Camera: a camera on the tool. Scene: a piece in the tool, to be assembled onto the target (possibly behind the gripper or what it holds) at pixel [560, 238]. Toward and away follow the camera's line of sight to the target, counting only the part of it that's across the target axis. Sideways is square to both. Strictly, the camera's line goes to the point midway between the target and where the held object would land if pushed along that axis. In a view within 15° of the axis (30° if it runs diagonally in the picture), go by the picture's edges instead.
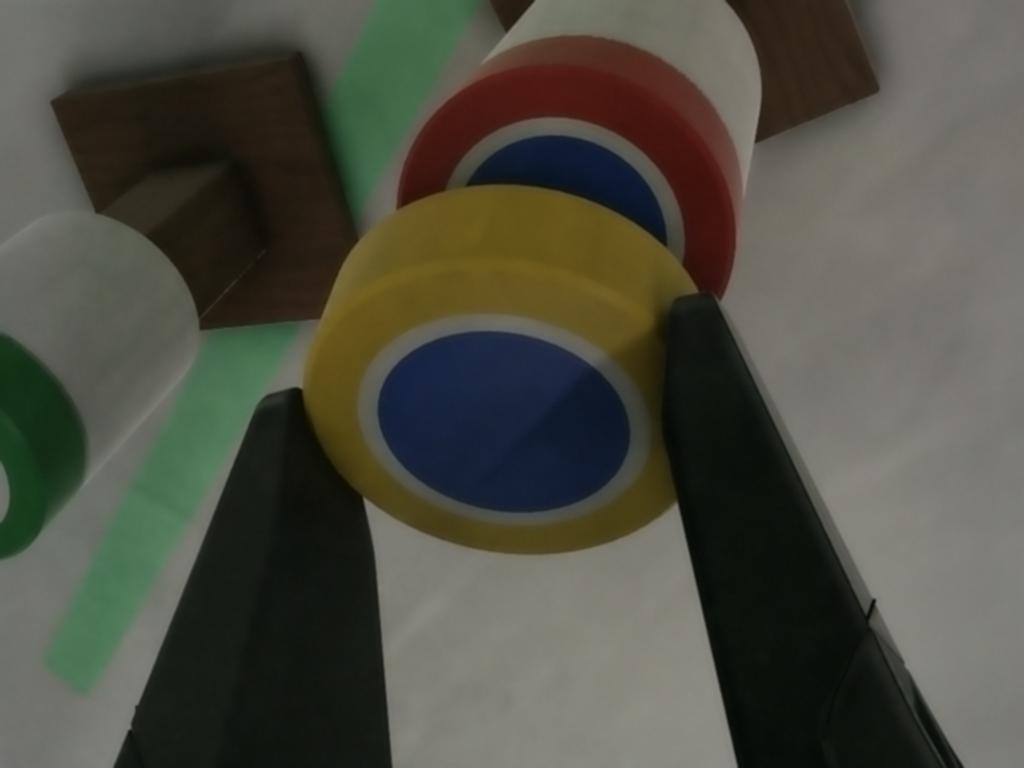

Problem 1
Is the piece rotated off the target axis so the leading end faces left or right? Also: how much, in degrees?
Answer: left, 9 degrees
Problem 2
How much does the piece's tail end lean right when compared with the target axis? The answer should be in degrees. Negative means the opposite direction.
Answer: 9
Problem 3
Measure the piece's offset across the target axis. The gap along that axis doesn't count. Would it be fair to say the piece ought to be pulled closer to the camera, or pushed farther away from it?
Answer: pulled
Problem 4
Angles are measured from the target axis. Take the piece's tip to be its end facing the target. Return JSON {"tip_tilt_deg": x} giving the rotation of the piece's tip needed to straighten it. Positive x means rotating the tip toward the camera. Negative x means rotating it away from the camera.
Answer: {"tip_tilt_deg": -8}
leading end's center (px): [519, 342]
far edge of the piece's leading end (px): [459, 458]
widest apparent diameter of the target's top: 349 px
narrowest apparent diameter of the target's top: 311 px
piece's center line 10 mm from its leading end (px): [506, 407]
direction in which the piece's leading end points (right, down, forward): [0.13, -0.68, 0.72]
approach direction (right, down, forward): [0.23, -0.51, 0.83]
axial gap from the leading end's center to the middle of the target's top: 18 mm
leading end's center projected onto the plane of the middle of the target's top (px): [553, 269]
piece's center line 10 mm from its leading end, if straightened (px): [496, 391]
